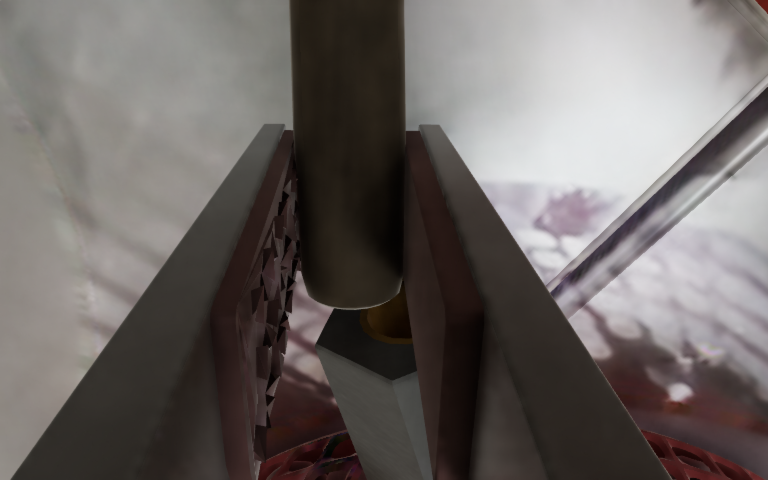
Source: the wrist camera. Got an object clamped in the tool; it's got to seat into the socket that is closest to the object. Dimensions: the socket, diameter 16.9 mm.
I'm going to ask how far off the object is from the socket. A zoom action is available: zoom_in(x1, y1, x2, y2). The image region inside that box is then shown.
zoom_in(160, 0, 610, 450)
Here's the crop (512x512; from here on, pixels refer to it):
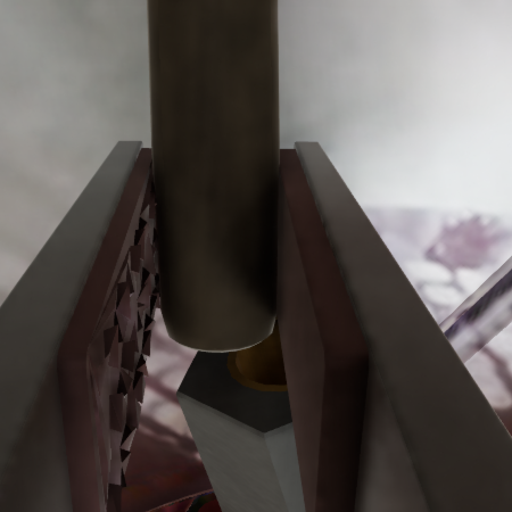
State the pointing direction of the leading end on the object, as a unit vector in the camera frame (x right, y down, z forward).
[0.01, 0.96, 0.27]
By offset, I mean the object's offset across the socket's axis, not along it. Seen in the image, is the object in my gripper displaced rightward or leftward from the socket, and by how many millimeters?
Leftward, 9.3 mm
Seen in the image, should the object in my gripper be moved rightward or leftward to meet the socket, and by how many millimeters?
Rightward, 9.3 mm
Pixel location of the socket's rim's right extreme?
[349, 329]
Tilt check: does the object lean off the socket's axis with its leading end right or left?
Left
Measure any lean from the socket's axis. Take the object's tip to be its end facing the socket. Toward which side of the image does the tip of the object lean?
Left
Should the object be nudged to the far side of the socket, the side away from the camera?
Yes
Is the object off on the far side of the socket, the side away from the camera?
No
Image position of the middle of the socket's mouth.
[292, 346]
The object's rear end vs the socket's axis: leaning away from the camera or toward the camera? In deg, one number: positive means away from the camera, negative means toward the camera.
10.5
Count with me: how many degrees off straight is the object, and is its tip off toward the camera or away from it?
10.5 degrees, toward the camera.
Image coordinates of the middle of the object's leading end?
[220, 335]
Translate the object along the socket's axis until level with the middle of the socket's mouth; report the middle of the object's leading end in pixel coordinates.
[231, 368]
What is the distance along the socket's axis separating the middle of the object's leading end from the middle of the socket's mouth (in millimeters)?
5.8 mm
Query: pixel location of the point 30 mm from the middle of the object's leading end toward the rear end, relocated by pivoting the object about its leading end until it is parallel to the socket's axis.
[150, 129]
